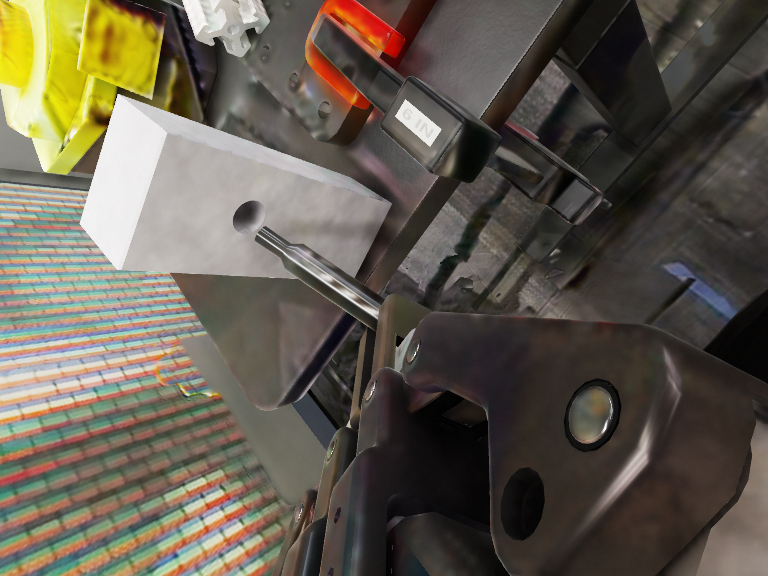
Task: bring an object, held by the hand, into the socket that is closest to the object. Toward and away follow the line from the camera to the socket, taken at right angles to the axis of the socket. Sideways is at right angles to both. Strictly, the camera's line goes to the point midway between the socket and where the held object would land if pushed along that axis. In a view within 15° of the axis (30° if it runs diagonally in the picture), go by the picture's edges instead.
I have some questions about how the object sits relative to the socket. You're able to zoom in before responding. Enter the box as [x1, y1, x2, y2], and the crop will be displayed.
[210, 160, 360, 310]
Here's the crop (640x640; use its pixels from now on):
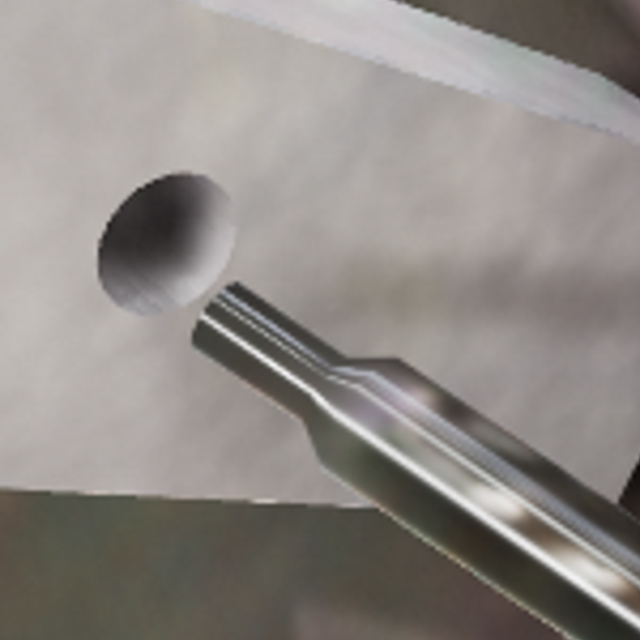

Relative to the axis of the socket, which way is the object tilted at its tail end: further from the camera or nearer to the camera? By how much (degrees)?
25 degrees further

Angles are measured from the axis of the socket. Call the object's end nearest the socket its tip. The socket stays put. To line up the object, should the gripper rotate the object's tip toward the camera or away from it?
Rotate the tip 25° away from the camera.

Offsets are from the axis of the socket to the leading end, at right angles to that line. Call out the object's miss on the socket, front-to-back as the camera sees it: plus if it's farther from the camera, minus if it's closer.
+3.8 mm
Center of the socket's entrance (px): (168, 245)
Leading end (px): (217, 315)
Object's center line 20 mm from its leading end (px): (438, 466)
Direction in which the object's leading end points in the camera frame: [-0.83, -0.56, 0.06]
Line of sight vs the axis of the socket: 43 degrees
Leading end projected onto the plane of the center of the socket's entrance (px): (182, 287)
